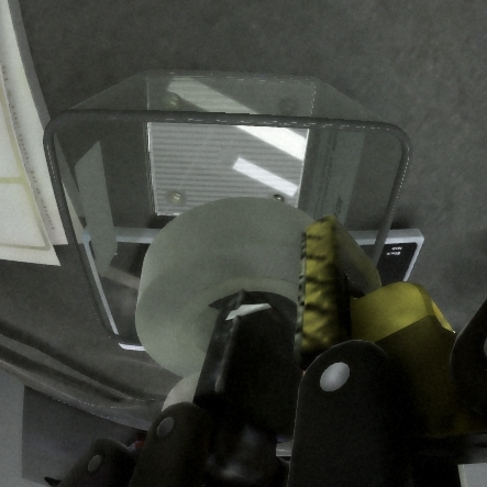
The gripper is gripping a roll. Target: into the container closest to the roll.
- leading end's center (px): (239, 279)
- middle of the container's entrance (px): (224, 269)
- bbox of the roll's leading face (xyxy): [142, 195, 332, 338]
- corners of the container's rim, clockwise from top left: (43, 120), (413, 135), (339, 345), (107, 340)
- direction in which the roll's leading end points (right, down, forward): [-0.17, -0.40, 0.90]
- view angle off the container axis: 46°
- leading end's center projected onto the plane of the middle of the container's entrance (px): (239, 256)
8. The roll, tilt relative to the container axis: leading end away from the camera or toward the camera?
away
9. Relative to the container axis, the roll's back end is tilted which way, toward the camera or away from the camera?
toward
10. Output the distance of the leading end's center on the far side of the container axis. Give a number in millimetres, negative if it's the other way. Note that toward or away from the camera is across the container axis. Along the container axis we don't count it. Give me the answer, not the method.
-5.5
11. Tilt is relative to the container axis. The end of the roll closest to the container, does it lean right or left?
It leans left.
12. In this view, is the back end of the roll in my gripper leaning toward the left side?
No
